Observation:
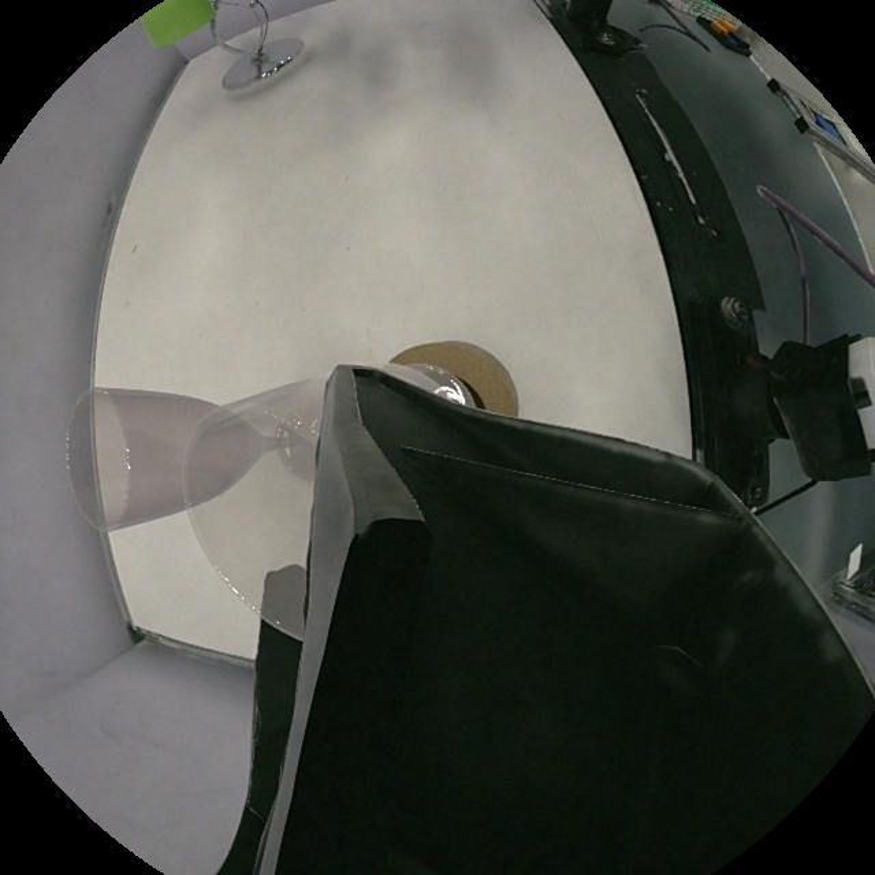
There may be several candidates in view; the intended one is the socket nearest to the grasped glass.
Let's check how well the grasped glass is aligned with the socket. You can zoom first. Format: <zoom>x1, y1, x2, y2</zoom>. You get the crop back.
<zoom>180, 290, 510, 620</zoom>
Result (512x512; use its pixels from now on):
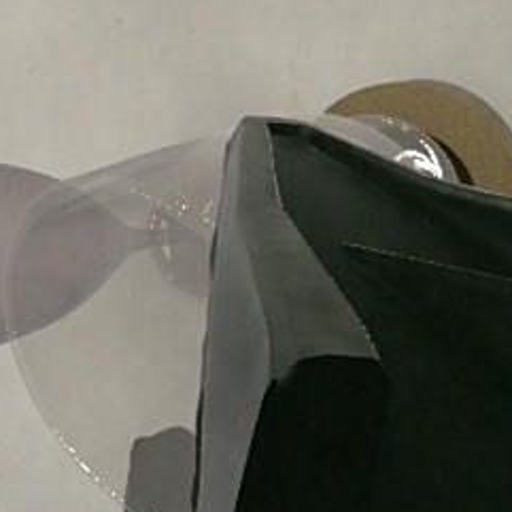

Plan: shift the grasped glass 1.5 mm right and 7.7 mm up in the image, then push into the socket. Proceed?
No. That move goes the wrong way. Shift the grasped glass 1.5 mm right and 7.7 mm down in the image. Then push it straight in.

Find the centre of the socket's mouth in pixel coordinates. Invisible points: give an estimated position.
(399, 205)

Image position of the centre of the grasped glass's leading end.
(376, 200)

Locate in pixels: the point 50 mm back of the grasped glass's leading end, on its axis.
(313, 254)

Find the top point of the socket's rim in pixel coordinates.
(399, 127)

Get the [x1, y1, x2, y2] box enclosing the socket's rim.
[326, 127, 477, 278]

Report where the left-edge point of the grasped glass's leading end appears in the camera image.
(298, 195)

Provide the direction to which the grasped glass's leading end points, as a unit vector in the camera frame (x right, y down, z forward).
[0.27, -0.30, 0.91]

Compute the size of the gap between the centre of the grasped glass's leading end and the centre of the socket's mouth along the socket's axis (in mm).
23.8 mm

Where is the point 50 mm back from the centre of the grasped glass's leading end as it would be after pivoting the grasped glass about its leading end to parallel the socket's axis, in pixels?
(316, 252)

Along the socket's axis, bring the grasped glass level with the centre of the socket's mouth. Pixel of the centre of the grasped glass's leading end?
(395, 184)
